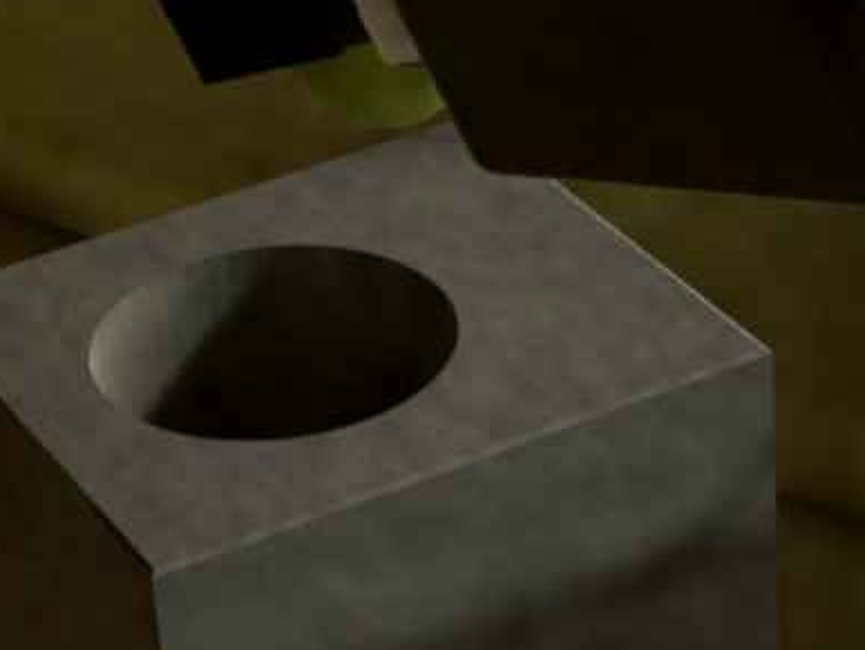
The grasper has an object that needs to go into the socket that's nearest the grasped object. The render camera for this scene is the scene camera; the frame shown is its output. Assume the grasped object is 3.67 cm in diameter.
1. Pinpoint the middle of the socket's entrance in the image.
x=273, y=339
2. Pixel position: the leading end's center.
x=393, y=117
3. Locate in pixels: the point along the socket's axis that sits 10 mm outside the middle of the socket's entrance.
x=265, y=257
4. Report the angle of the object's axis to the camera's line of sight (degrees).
61
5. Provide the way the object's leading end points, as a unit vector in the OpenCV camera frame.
[0.08, 0.82, 0.57]
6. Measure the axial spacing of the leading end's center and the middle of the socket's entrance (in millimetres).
26.4
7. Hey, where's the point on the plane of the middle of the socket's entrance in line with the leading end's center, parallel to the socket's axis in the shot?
x=411, y=339
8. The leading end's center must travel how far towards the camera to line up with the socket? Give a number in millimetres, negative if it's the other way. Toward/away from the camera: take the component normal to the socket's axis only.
-2.6
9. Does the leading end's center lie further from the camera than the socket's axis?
no
